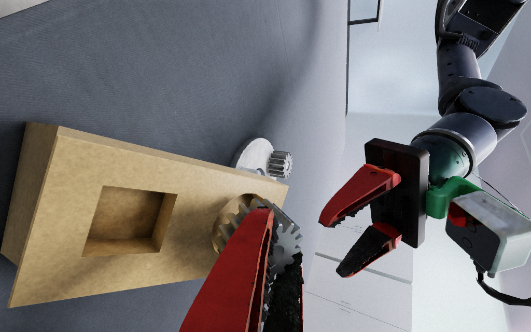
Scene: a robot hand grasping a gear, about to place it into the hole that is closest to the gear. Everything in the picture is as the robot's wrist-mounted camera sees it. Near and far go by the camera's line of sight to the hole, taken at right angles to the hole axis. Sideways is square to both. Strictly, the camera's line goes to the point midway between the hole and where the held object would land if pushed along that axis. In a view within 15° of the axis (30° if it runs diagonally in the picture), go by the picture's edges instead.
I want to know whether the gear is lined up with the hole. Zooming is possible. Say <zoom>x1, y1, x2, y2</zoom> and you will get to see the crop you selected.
<zoom>180, 160, 310, 290</zoom>
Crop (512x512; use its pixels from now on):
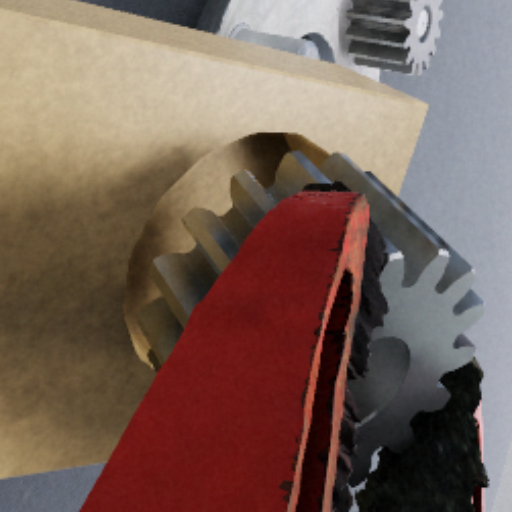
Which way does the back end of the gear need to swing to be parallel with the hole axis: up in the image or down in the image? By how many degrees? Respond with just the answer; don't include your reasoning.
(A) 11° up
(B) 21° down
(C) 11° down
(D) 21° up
A
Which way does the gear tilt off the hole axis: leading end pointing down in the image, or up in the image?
up
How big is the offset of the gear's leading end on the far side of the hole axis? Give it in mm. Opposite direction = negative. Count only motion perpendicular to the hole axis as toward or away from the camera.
-4.1
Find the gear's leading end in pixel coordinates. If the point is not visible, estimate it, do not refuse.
(269, 269)
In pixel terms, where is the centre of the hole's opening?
(246, 258)
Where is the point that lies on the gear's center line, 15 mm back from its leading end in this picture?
(322, 335)
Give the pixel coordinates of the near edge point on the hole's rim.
(163, 194)
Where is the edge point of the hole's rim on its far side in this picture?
(315, 311)
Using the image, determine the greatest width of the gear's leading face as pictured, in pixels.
288
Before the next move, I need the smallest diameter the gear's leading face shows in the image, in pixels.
179
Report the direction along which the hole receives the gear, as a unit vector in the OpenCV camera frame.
[-0.64, -0.25, 0.73]
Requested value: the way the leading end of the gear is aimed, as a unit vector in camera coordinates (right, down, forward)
[-0.54, -0.42, 0.73]
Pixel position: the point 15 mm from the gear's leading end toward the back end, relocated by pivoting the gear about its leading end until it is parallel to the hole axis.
(332, 317)
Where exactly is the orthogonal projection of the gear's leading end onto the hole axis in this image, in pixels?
(280, 285)
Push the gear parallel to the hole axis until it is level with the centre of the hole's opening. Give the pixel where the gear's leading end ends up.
(235, 243)
